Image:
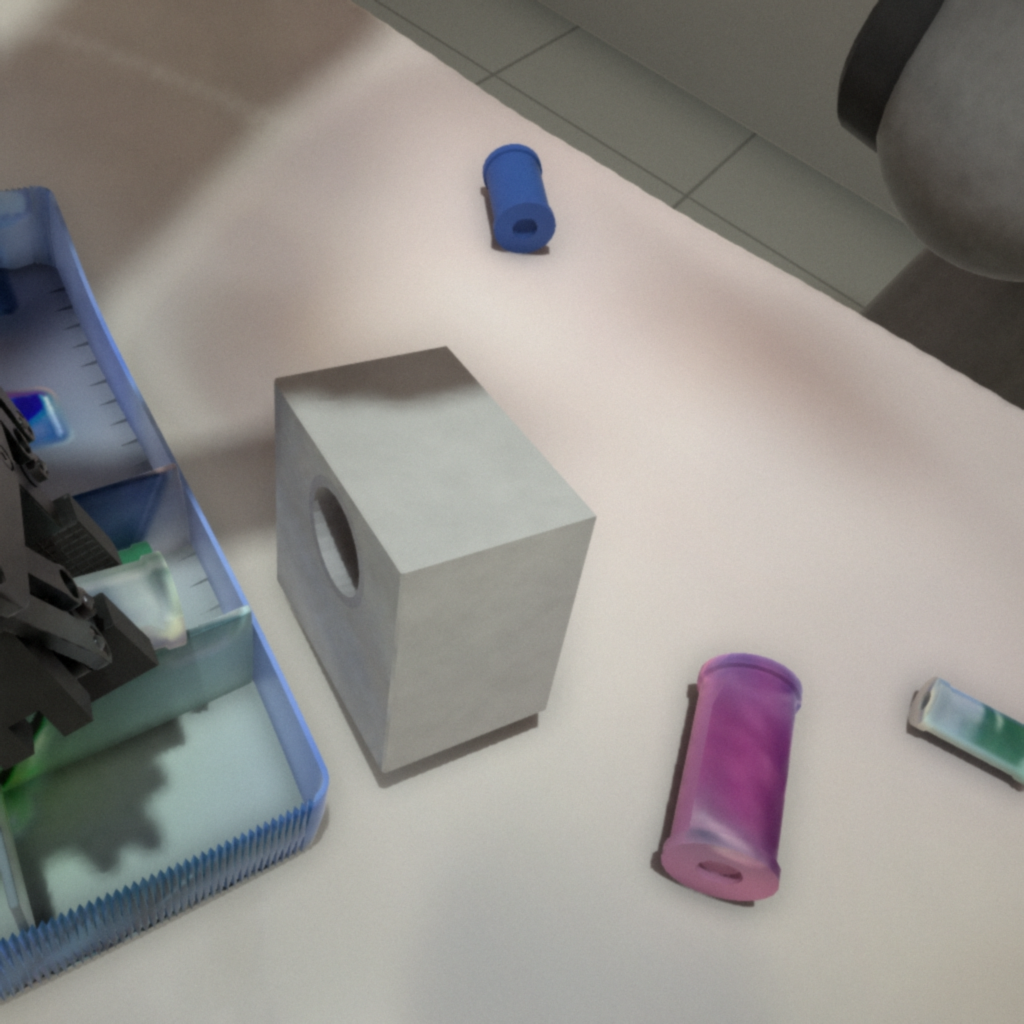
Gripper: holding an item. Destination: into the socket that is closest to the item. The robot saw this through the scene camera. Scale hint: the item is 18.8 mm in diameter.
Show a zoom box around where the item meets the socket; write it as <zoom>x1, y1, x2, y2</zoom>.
<zoom>80, 420, 420, 760</zoom>
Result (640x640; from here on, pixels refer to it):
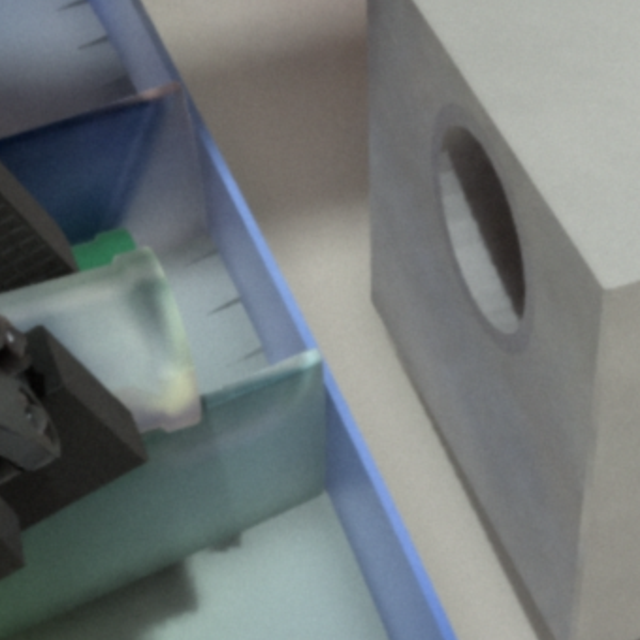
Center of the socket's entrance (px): [480, 230]
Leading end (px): [171, 334]
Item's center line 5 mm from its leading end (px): [122, 349]
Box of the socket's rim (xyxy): [439, 124, 525, 333]
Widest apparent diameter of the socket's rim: 216 px
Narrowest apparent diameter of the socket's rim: 66 px
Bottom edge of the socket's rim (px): [509, 334]
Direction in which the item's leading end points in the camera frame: [0.85, -0.25, 0.45]
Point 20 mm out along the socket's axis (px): [302, 278]
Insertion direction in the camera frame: [0.85, -0.24, 0.46]
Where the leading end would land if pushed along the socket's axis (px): [477, 249]
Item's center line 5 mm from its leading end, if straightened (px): [121, 348]

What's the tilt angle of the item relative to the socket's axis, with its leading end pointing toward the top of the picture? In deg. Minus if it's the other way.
+1

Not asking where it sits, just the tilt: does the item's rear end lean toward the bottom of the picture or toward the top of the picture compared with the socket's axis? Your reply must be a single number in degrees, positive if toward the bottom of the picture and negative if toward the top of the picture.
+1

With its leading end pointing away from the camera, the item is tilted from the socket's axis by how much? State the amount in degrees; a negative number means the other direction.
-1

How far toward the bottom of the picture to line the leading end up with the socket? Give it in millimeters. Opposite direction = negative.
-2.0

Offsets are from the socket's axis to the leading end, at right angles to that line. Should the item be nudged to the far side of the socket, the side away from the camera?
No

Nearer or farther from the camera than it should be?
farther
